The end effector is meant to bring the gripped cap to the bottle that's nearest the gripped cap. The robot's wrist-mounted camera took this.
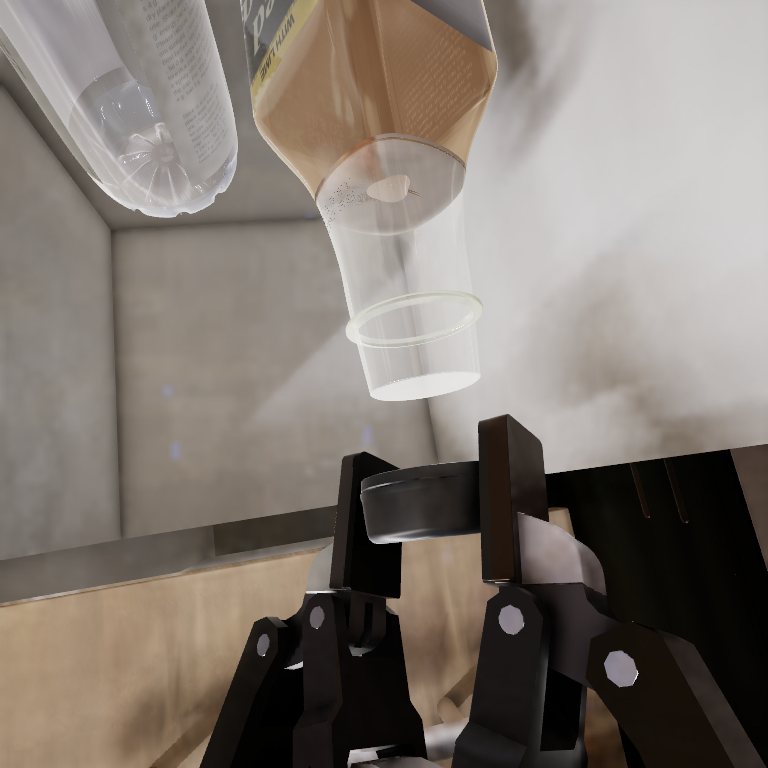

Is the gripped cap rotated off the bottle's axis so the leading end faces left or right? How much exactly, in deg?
Right, 2°
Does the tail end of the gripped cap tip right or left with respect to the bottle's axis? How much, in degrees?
Left, 2°
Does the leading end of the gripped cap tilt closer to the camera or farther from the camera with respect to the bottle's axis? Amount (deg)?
Farther, 5°
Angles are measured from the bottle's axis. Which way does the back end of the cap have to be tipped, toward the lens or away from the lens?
Away from the lens
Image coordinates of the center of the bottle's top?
x=425, y=388
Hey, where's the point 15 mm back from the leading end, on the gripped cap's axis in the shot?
x=441, y=531
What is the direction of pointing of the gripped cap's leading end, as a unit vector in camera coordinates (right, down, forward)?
[-0.10, -0.95, 0.30]
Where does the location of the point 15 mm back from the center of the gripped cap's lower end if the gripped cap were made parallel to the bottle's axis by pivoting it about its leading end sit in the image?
x=443, y=531
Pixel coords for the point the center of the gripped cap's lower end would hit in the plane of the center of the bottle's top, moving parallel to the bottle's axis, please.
x=419, y=390
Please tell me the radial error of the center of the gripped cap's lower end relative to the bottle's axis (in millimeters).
2.4 mm
